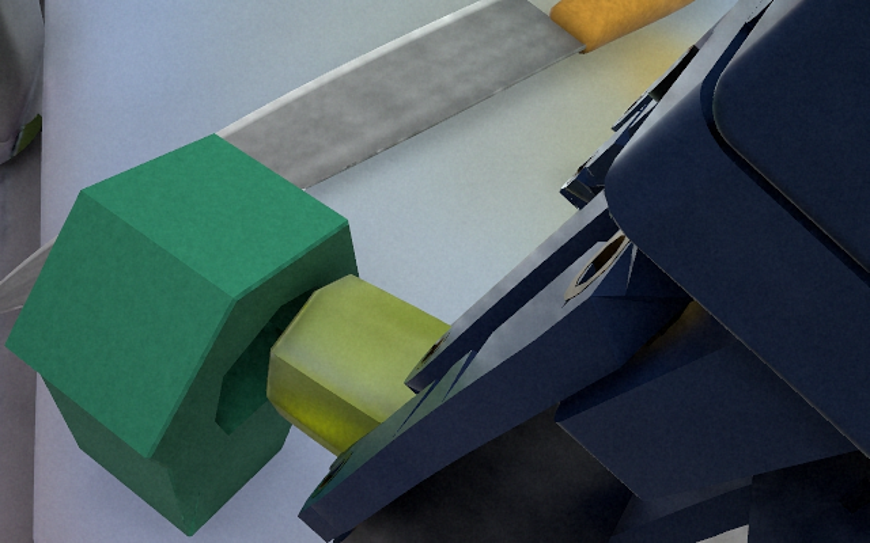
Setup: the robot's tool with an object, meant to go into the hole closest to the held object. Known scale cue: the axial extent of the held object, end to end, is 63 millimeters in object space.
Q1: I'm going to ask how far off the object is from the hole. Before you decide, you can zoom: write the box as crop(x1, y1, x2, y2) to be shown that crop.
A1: crop(110, 100, 510, 500)
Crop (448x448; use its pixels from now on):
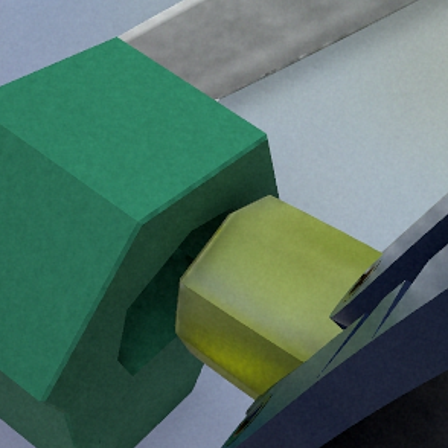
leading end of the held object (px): [225, 268]
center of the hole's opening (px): [182, 289]
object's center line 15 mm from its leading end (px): [292, 310]
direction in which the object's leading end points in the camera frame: [-0.83, -0.47, 0.31]
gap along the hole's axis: 4.5 mm
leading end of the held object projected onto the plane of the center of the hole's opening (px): [206, 254]
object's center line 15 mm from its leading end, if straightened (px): [292, 314]
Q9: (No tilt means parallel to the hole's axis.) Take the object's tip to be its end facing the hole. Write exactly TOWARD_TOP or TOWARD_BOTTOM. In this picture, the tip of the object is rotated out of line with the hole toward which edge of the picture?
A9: TOWARD_BOTTOM
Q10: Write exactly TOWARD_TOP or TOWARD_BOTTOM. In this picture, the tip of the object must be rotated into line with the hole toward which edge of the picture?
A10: TOWARD_TOP
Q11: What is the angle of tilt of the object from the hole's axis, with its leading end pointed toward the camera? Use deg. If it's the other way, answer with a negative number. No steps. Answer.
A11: -6
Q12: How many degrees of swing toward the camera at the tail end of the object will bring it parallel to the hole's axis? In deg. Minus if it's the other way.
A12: -6
